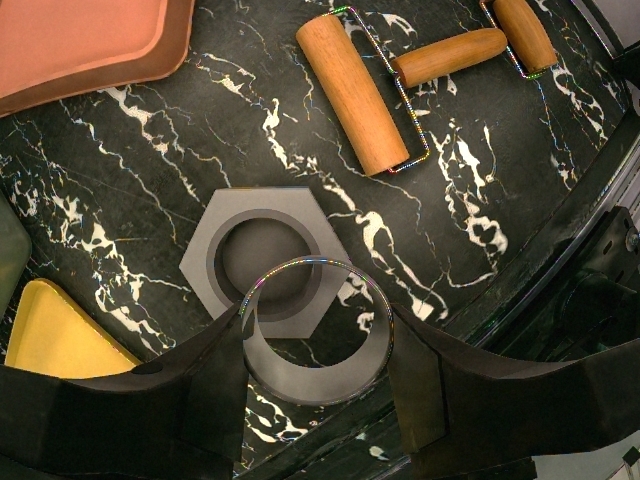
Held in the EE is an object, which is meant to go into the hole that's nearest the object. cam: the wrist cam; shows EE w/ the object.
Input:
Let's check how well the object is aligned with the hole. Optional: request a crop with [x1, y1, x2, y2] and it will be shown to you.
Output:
[110, 120, 460, 470]
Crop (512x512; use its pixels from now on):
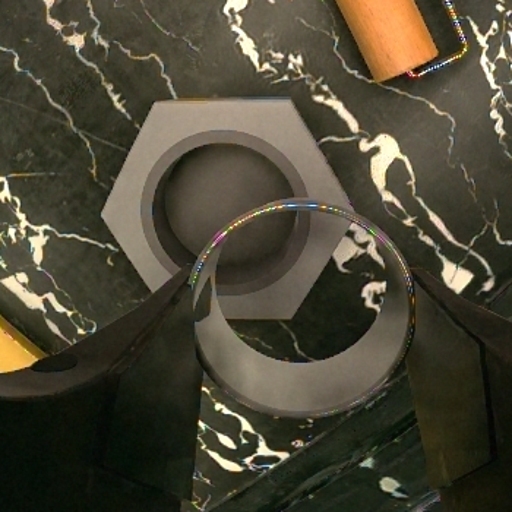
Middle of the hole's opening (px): [223, 216]
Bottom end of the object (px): [300, 284]
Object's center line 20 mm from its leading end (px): [300, 302]
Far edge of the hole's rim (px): [212, 283]
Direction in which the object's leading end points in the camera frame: [-0.02, -0.03, 1.00]
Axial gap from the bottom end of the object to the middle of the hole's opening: 39.4 mm
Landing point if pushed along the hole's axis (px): [298, 245]
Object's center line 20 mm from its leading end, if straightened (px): [301, 312]
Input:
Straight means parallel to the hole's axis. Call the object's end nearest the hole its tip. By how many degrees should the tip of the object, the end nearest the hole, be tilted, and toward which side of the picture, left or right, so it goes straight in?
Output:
2.5° to the left
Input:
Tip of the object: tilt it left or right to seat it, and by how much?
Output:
Left by 2.5°
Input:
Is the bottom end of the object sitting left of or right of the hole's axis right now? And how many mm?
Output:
31.7 mm right
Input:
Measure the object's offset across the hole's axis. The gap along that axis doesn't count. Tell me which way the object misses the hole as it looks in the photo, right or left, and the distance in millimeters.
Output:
Right, 31.7 millimeters
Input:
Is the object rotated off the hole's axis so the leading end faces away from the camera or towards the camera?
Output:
Away
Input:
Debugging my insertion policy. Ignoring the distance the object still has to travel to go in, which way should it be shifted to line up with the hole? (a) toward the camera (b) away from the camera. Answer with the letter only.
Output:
a
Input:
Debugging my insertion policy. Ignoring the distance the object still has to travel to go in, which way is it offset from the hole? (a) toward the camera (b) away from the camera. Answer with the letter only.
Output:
b
